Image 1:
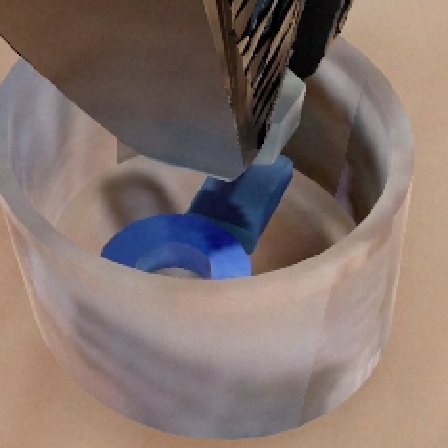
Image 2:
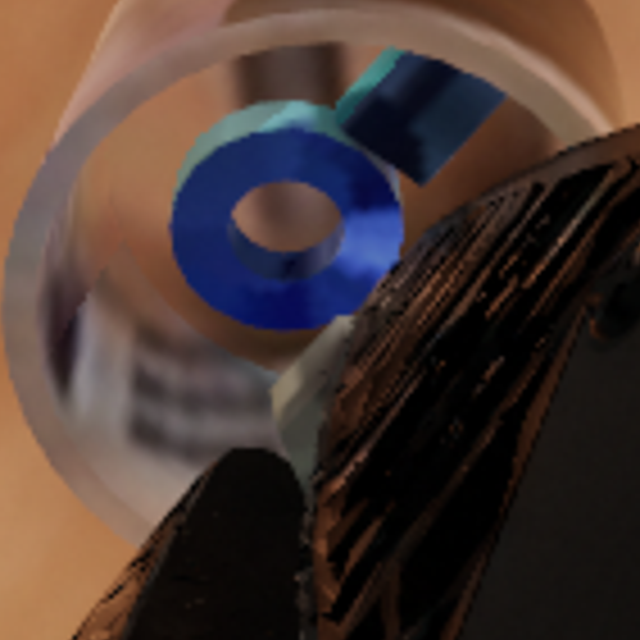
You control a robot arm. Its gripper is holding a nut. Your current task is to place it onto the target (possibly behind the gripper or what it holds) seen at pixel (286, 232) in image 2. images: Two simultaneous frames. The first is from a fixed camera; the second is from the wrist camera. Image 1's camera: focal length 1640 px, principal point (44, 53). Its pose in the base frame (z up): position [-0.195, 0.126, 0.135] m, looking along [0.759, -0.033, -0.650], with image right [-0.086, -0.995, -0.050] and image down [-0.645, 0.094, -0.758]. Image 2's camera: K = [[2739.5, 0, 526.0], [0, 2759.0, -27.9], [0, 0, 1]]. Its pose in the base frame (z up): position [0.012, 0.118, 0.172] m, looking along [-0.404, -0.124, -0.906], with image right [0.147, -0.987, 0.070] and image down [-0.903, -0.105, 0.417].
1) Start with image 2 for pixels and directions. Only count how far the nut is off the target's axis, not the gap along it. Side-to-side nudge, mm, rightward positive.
-6 mm
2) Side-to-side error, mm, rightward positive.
6 mm
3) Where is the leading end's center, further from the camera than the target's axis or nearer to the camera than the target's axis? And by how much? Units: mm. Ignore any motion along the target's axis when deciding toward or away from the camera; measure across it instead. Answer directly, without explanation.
0 mm
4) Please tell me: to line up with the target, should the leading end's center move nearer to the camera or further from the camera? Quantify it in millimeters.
0 mm
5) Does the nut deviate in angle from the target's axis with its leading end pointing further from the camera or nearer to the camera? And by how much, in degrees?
Further, 1°
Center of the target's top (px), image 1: (173, 270)
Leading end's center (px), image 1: (230, 123)
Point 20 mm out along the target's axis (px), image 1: (173, 128)
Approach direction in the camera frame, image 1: [0.05, 0.76, 0.65]
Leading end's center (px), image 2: (372, 398)
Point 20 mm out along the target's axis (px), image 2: (283, 395)
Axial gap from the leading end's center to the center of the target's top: 20 mm
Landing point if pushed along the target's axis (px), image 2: (367, 236)
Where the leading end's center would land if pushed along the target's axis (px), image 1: (226, 263)
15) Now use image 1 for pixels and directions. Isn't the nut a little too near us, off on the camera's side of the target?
No
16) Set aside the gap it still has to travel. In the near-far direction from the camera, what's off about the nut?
It's too far from the camera.
